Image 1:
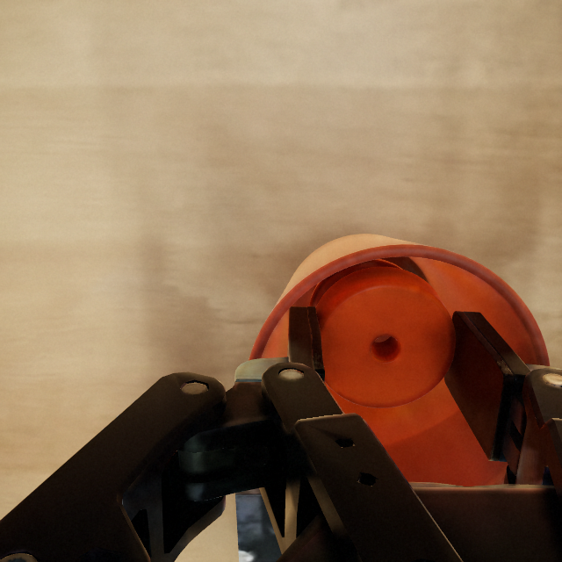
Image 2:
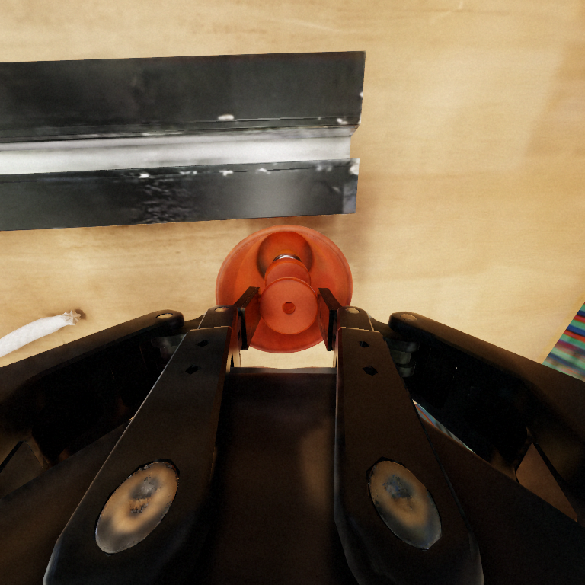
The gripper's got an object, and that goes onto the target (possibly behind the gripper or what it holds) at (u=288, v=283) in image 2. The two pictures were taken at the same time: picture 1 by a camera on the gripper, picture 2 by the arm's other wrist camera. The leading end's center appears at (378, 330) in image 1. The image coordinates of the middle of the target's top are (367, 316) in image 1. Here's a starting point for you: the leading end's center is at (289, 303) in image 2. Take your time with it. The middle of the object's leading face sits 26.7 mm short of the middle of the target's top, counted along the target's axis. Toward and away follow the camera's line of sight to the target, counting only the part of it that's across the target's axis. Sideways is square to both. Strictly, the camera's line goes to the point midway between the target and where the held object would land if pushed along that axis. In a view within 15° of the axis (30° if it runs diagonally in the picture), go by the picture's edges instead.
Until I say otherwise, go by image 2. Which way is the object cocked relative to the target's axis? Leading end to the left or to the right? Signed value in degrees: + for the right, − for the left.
2
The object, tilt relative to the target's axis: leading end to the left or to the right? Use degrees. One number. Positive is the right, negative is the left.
2
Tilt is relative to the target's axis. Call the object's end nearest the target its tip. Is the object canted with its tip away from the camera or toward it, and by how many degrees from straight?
Tip away from the camera, 7°
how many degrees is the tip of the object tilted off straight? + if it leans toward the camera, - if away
-7°
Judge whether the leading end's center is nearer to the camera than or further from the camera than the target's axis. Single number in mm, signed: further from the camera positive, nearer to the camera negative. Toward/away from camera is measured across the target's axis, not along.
4.3
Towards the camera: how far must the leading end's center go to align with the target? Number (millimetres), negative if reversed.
4.3
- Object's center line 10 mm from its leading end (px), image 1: (385, 346)
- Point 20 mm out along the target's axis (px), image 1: (375, 337)
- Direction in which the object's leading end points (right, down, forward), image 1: [-0.02, -0.36, 0.93]
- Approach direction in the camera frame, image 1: [0.03, -0.24, 0.97]
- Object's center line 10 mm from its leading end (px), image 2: (289, 309)
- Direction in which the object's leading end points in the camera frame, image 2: [0.00, -0.28, 0.96]
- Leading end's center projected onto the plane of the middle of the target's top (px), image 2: (288, 288)
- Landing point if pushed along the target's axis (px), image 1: (368, 303)
